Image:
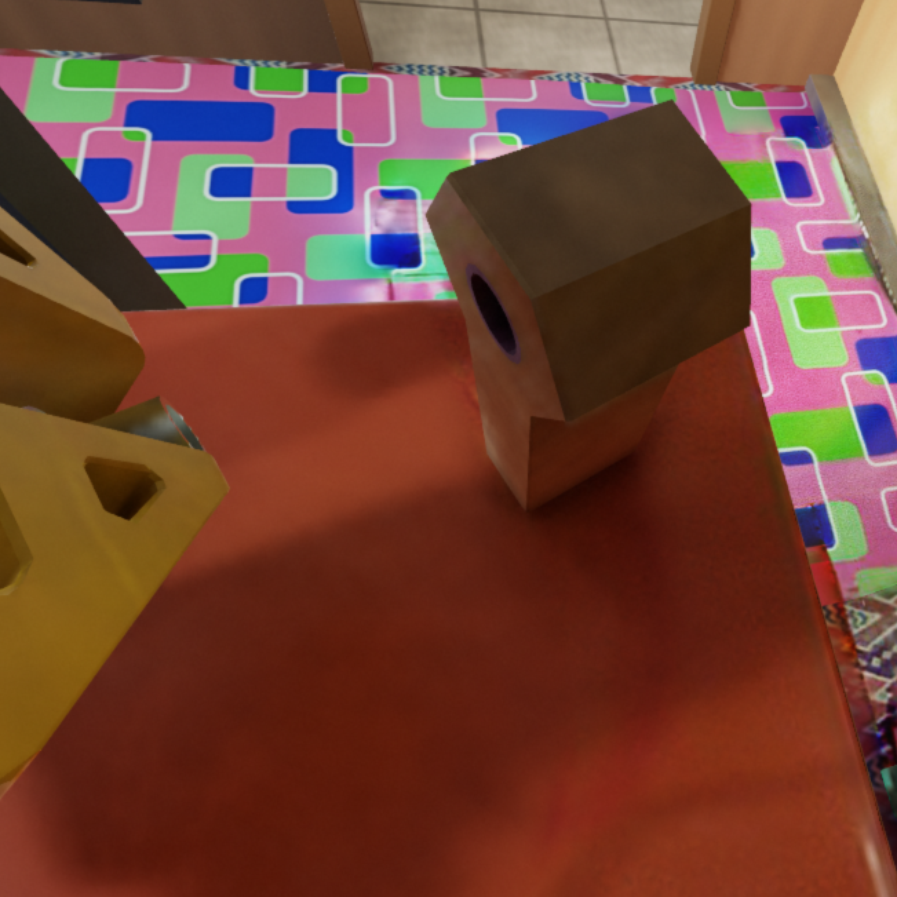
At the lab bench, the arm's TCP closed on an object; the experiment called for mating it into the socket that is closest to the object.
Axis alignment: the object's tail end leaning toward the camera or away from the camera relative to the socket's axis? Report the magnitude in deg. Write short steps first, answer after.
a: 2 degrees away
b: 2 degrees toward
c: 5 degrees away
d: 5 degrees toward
If it were straight, the object would be seen about 100° from end-on
It's seen about 98° from end-on
Its tail end leans 100 - 98 = 2° toward the camera, so its leading end points away from the camera
So: b

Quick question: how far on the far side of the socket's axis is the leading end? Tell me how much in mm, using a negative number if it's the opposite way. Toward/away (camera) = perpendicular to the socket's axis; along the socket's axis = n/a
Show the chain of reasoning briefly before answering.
Leading end at (186, 431), socket at (493, 315)
Gap along the axis ≈ 33.0 mm
Pushed straight in, it lands at (481, 306)
Its miss has a component of 6.2 px away from the camera
Scale that way ≈ 2.05 px/mm
Offset = 6.2 / 2.05 = 3.0 mm
So: 3.0

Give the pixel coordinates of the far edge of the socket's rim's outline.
(484, 319)

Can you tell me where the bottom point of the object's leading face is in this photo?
(211, 466)
